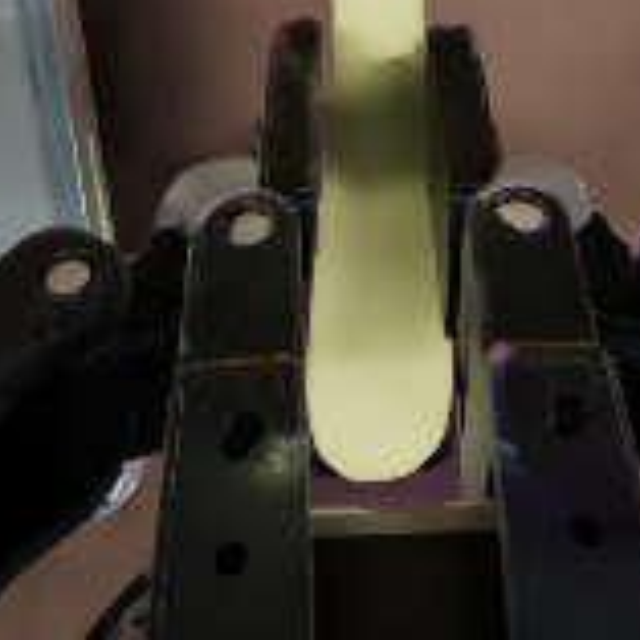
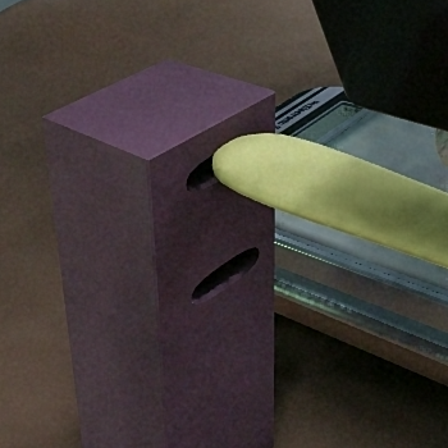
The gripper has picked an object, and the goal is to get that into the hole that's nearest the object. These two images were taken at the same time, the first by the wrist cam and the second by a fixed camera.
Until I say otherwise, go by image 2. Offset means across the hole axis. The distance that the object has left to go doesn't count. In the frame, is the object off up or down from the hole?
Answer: up
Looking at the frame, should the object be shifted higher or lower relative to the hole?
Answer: Lower
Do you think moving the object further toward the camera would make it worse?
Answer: Yes
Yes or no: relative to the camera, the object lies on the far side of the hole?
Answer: No
